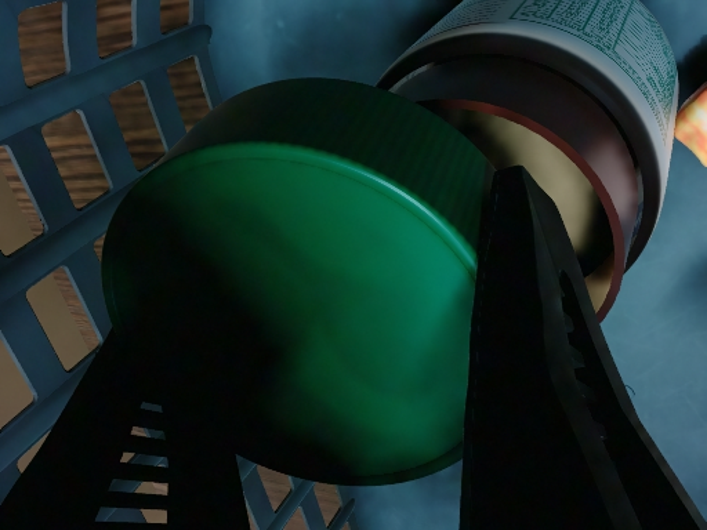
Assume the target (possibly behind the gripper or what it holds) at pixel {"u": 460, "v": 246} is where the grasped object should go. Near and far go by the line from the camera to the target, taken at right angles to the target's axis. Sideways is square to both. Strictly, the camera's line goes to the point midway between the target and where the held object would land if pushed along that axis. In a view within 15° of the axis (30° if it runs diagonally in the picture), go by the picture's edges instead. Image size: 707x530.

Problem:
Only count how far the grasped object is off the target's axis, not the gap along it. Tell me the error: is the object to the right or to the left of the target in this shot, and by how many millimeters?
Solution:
To the left, 17.5 millimeters
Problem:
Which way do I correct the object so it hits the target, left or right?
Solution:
right
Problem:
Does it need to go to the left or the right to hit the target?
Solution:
right
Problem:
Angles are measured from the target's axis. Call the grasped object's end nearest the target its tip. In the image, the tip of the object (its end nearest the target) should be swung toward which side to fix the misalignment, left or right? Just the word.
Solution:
right
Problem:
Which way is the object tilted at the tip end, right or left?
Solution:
Left
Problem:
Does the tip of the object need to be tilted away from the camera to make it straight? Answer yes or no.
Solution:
no
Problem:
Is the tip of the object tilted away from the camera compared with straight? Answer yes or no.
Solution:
yes
